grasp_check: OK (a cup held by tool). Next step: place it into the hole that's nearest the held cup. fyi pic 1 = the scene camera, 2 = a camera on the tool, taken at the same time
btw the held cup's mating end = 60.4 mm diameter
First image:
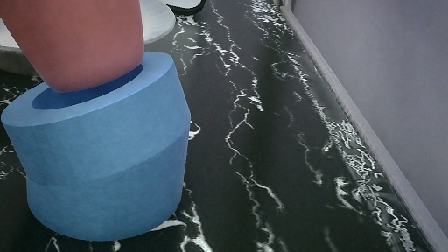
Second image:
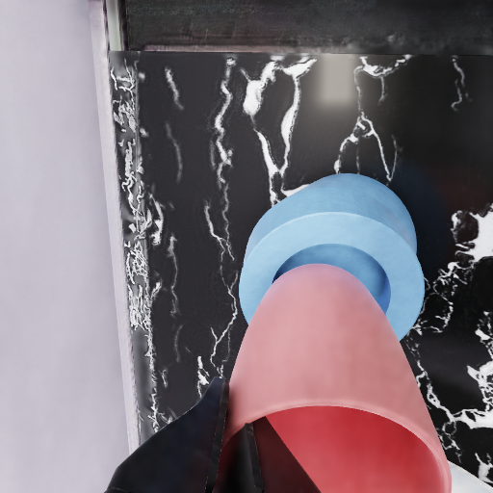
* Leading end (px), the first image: (99, 74)
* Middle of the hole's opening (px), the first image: (87, 84)
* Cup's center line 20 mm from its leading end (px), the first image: (85, 39)
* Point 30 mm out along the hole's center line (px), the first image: (67, 30)
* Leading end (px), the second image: (316, 304)
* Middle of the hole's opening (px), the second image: (329, 296)
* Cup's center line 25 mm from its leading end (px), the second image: (318, 334)
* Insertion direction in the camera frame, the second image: [0.10, -0.46, 0.88]
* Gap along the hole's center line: 2 mm
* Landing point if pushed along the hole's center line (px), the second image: (316, 302)
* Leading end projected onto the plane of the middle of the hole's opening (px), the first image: (100, 78)
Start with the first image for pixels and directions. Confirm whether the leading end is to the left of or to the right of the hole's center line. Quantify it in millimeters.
7 mm right
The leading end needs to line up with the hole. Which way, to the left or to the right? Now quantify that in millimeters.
7 mm left
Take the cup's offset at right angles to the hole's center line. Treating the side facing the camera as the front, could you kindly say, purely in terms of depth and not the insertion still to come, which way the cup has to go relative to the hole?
Toward the front
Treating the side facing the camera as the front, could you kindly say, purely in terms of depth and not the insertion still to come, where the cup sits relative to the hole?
Behind it
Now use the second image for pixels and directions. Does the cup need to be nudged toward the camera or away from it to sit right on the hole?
Toward it
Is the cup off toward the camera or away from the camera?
away from the camera
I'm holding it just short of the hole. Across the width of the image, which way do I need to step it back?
To the right.
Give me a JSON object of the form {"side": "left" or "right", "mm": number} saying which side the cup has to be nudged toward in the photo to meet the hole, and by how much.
{"side": "right", "mm": 7}
